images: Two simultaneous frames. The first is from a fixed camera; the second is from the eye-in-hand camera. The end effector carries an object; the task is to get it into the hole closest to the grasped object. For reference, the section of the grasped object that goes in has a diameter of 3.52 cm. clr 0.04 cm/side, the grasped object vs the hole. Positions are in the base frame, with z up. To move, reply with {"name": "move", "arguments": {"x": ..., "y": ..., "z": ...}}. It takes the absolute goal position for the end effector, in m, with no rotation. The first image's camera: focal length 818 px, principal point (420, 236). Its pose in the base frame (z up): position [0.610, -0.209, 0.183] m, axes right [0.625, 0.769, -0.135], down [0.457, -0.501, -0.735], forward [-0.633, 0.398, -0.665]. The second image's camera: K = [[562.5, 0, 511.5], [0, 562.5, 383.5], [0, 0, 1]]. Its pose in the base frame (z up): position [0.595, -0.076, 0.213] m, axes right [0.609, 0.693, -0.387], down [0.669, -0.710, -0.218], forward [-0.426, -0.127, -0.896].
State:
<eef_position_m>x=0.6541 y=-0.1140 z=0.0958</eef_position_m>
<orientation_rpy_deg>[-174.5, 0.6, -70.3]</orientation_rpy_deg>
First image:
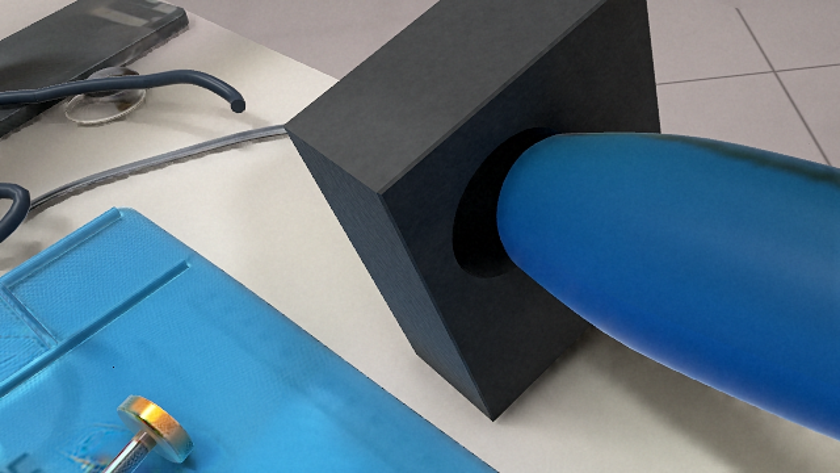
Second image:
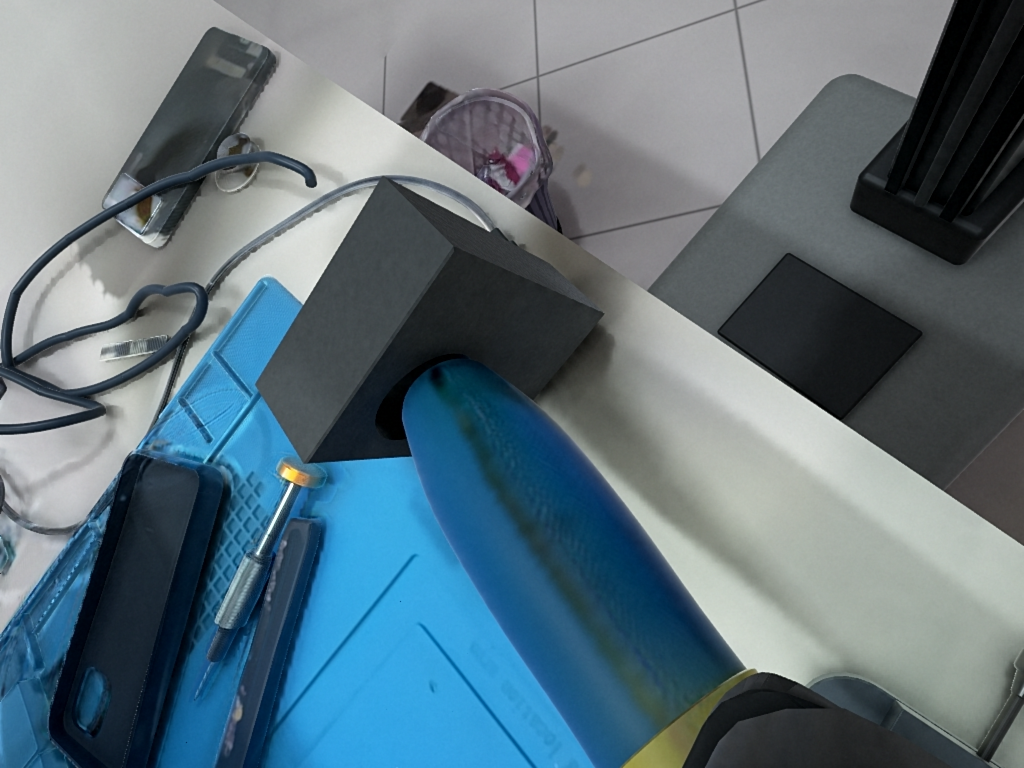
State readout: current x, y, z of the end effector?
x=0.6541 y=-0.1140 z=0.0958
